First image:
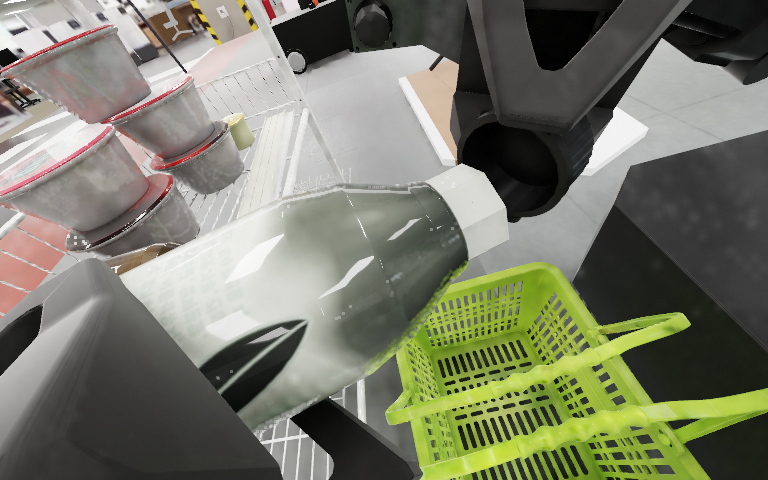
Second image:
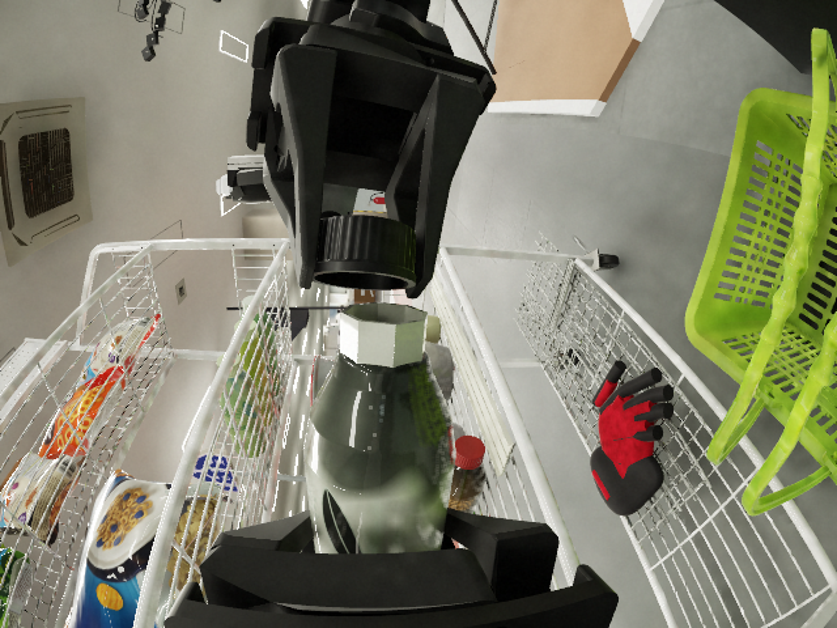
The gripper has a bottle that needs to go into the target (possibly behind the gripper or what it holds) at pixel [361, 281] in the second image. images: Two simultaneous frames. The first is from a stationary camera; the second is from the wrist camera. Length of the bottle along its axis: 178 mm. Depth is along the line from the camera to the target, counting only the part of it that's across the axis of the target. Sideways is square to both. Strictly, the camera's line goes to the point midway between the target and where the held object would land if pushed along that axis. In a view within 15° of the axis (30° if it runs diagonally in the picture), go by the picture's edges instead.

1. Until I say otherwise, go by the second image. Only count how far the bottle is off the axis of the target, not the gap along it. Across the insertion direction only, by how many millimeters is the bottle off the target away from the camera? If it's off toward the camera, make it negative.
+2.2 mm
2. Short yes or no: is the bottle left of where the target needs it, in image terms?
No
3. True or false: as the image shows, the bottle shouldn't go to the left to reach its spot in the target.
False
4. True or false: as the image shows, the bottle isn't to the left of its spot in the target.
True
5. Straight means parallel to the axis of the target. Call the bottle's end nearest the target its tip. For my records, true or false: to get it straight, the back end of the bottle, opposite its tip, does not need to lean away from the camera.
True
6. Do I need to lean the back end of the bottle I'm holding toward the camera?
Yes.
